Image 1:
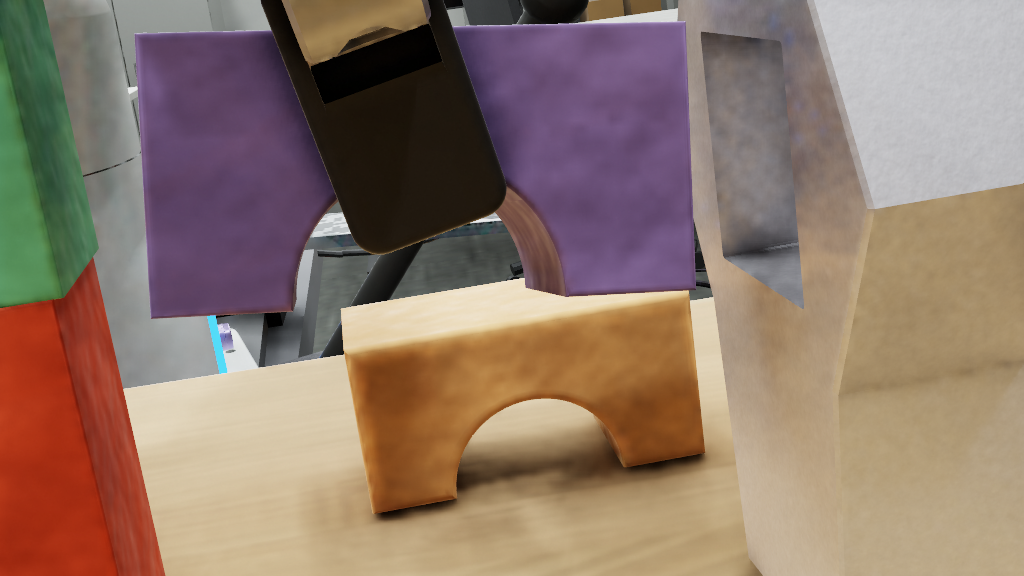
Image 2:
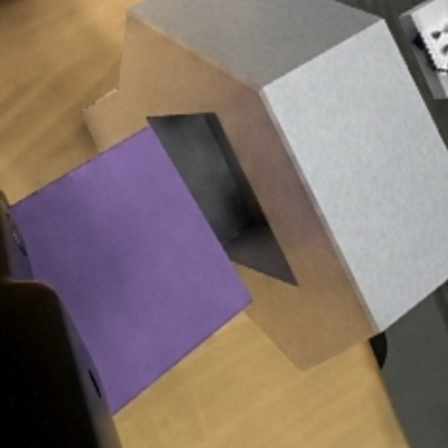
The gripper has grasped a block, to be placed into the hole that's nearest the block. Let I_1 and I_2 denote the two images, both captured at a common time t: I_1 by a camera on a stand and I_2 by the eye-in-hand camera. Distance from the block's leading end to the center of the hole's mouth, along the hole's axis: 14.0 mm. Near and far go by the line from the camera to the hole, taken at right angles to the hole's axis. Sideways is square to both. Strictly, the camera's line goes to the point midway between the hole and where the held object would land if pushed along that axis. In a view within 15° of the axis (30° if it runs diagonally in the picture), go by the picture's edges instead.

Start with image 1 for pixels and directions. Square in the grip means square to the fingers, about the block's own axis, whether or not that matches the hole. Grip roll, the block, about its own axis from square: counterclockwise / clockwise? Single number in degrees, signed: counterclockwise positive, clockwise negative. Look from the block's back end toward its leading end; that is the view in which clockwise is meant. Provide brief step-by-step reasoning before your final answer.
Across its leading end, its midline runs from [653, 40] to [663, 285]
Square in the fingers, that would run from [660, 39] to [655, 281]
So it's rolled about 14° counterclockwise
Final answer: 14

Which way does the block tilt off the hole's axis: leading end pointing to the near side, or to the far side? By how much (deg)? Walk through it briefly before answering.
If it were straight, the block would be seen about 76° from end-on
It's seen about 75° from end-on
Its back end leans 76 - 75 = 1° to the near side, so its leading end points to the far side
Final answer: 1° to the far side

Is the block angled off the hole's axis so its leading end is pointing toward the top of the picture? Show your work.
Leading end at [658, 163]
50 mm back along its center line: [328, 176]
If it were straight, that would be at [332, 217]
The difference has a component of 41.0 px toward the top of the picture
At about 6.8 px/mm, that's 41.0 / 6.8 = 6.0 mm
Its back end leans asin(6.0 / 50) = 7° that way, so its leading end points toward the bottom of the picture
Final answer: No

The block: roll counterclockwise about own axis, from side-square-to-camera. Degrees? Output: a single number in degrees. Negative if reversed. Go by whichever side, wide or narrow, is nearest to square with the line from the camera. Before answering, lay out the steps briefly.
Across its leading end, its midline runs from [653, 40] to [663, 285]
Square to the camera, that would run from [654, 39] to [661, 285]
So it's rolled about 3° counterclockwise
Final answer: 3

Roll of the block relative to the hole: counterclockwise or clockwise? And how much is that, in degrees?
11° counterclockwise

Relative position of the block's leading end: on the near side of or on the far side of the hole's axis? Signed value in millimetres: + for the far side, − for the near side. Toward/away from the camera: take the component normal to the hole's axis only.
0.5

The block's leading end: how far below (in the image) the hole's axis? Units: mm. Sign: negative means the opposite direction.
-2.0

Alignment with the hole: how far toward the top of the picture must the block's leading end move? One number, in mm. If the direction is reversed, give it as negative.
-2.0
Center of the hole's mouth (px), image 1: [748, 161]
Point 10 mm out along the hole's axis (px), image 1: [686, 171]
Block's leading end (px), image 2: [162, 221]
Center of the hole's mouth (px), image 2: [212, 191]
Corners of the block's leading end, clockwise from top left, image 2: [93, 161], [149, 124], [254, 302], [172, 300]
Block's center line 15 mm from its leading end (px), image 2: [104, 260]
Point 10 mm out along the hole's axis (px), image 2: [176, 214]
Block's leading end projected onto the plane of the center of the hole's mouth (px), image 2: [214, 188]
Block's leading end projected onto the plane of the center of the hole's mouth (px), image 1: [745, 149]
